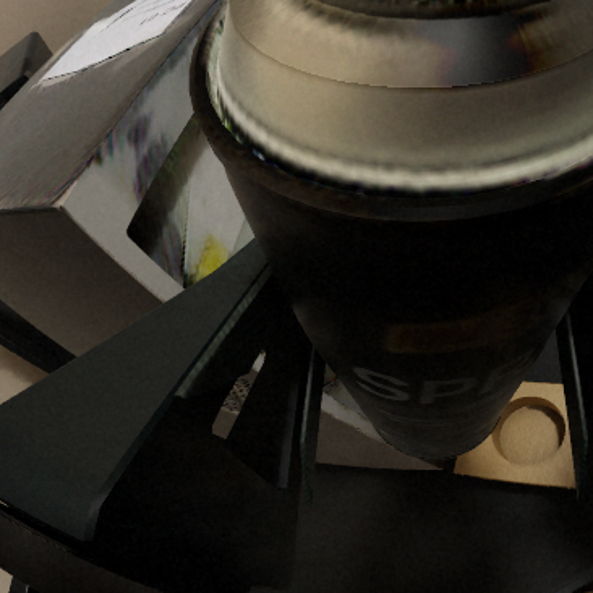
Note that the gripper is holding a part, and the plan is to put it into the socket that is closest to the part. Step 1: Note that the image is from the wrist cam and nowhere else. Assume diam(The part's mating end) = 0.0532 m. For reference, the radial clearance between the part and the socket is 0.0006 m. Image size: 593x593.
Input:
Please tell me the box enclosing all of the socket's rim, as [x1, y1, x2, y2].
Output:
[491, 396, 565, 465]
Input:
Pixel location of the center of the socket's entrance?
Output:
(528, 430)
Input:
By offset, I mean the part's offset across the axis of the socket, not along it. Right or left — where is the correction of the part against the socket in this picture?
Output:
Right
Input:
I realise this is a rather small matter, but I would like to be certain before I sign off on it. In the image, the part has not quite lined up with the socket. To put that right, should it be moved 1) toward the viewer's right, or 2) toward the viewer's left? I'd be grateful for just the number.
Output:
1
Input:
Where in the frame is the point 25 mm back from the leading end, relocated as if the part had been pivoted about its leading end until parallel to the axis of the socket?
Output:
(413, 377)
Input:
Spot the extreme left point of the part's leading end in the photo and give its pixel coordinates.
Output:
(363, 391)
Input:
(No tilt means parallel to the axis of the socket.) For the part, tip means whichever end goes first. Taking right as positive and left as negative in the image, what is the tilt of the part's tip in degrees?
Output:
-17°
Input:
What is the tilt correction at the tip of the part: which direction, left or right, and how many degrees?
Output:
Right, 17°
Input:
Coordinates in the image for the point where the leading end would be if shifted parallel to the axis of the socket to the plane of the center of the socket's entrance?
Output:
(513, 447)
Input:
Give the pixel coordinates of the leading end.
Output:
(434, 393)
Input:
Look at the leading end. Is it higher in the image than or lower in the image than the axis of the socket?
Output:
Lower
